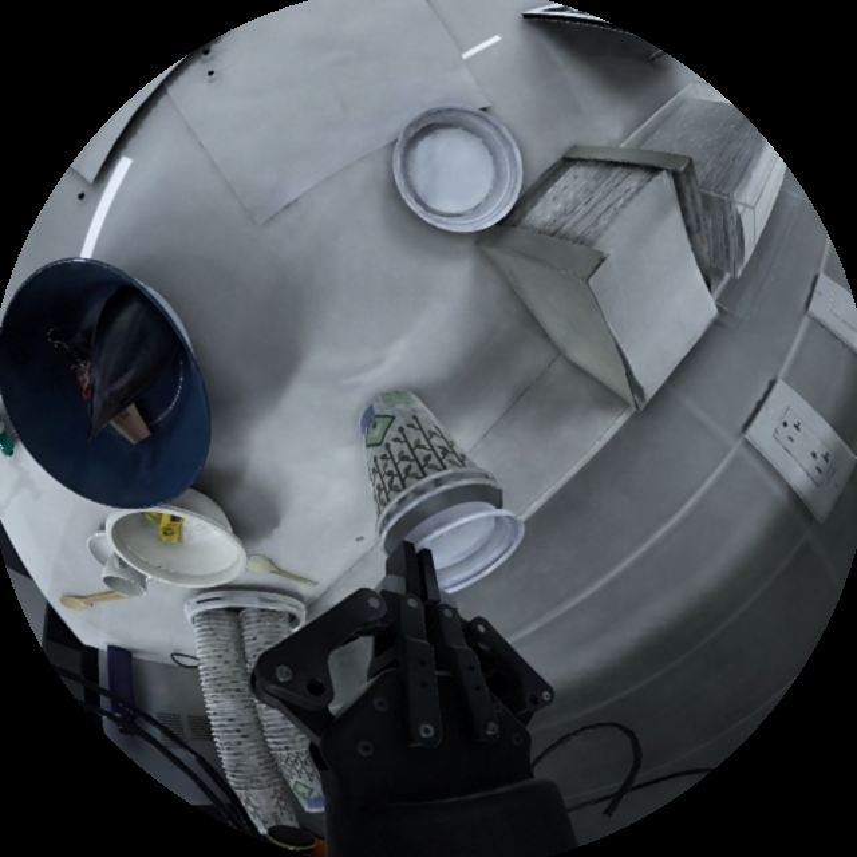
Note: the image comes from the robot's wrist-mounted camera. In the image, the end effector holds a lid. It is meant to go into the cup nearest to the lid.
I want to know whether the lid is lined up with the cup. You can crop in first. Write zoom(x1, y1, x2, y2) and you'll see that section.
zoom(360, 420, 550, 610)
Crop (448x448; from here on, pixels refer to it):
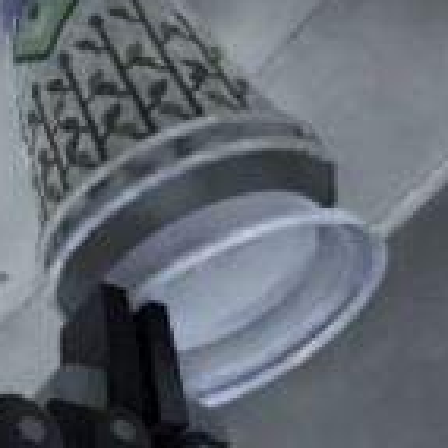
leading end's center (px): (210, 279)
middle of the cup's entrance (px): (202, 253)
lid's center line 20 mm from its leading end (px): (241, 336)
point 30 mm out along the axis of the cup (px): (248, 343)
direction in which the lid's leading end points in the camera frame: [-0.38, -0.56, 0.73]
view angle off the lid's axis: 63°
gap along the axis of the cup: 0.0054 m
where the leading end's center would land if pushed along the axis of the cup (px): (202, 264)

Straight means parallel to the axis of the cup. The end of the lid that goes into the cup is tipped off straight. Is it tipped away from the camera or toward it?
away

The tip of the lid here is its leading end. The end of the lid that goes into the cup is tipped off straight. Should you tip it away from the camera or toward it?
toward

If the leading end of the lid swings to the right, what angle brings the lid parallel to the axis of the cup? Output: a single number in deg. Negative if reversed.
2

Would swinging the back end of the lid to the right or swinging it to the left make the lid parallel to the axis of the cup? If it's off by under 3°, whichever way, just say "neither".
neither

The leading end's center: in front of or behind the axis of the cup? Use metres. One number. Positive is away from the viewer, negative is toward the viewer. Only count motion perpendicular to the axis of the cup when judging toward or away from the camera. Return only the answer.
0.0068

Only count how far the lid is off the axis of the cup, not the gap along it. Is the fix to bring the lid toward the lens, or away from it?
Toward the lens, 6.8 mm.
